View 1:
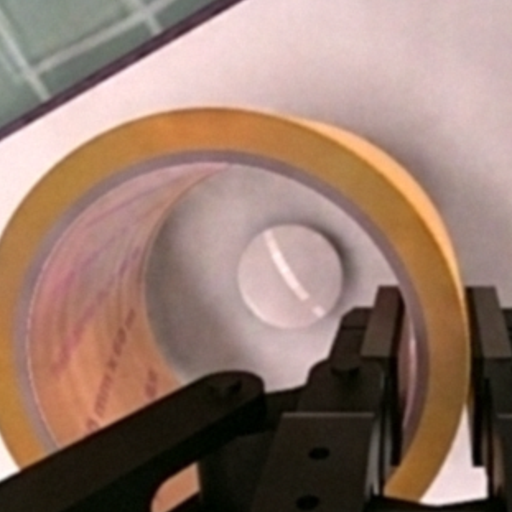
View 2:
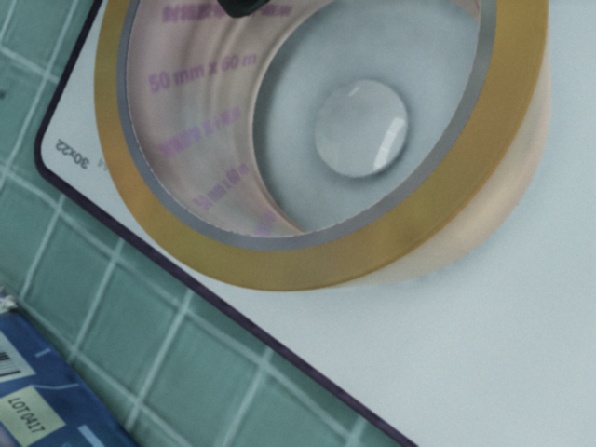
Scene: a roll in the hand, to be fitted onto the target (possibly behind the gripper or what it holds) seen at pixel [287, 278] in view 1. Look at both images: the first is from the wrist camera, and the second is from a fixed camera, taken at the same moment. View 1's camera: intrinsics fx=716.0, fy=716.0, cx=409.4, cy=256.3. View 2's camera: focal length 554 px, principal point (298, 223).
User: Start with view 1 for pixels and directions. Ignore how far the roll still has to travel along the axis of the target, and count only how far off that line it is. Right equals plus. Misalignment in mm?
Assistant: -0.8 mm

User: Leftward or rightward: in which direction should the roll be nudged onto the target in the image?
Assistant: Rightward

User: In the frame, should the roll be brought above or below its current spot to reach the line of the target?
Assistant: Above

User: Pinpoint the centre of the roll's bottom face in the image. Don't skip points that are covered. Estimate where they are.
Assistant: (282, 298)

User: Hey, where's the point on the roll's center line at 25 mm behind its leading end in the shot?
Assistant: (259, 321)

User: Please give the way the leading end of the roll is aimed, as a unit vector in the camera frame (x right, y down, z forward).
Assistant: [0.04, -0.16, 0.99]

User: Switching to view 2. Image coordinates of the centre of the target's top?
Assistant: (355, 126)

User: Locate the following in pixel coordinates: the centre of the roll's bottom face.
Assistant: (367, 116)

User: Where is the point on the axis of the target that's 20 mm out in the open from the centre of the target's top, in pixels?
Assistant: (329, 108)

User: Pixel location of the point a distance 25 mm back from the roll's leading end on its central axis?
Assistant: (335, 90)

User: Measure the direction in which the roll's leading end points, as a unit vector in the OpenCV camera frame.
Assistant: [0.42, 0.08, 0.90]

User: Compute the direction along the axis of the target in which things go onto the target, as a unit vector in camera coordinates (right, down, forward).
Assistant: [0.43, 0.07, 0.90]

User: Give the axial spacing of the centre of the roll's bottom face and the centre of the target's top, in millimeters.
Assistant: 2.7

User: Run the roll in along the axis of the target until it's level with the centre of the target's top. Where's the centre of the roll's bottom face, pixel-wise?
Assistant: (370, 118)

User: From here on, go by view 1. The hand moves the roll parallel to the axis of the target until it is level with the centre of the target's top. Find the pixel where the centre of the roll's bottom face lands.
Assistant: (284, 296)

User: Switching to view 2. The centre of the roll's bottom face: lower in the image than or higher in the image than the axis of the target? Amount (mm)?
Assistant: 1.8 mm higher

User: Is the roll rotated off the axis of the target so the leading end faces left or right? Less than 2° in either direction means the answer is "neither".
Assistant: neither

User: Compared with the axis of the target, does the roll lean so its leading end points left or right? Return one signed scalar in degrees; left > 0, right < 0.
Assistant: 1
